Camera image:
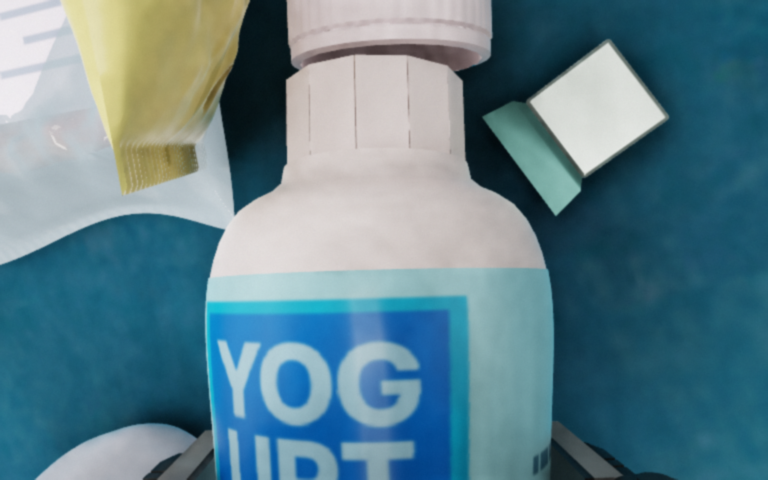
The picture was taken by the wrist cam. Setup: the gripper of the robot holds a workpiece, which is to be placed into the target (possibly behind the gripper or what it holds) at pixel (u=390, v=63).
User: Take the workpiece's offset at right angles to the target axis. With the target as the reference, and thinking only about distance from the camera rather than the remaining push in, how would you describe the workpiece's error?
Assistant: Closer to the camera than the target

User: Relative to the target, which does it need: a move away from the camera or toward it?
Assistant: away

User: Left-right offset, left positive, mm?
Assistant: 3.7 mm

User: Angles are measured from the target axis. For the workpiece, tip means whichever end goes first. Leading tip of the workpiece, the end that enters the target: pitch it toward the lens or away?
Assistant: Toward the lens
